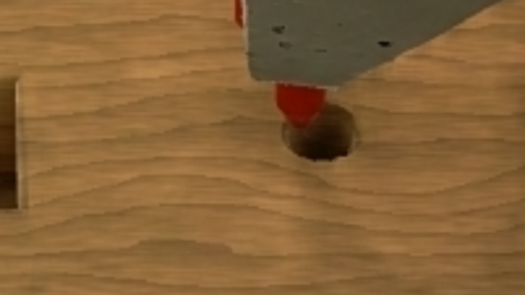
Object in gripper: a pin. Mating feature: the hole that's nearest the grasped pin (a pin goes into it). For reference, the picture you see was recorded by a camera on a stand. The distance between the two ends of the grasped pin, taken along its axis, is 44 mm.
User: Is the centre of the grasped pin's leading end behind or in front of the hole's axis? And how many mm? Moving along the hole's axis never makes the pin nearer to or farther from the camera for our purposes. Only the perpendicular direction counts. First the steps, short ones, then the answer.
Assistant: Lower end at (299, 120), hole at (320, 131)
Gap along the axis ≈ 2.4 mm
Pushed straight in, it lands at (298, 131)
Its miss has a component of 1.4 px toward the viewer
Scale that way ≈ 5.41 px/mm
Offset = 1.4 / 5.41 = 0.3 mm
Answer: In front, 0.3 mm
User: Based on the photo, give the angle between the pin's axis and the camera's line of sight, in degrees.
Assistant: 39 deg
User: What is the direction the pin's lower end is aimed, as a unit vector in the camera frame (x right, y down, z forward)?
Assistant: [0.01, 0.65, 0.76]
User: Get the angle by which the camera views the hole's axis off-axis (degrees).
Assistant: 42 deg
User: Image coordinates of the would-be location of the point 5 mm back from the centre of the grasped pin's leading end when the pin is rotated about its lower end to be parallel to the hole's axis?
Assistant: (300, 96)
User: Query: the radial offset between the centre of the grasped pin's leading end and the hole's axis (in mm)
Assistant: 3.1 mm
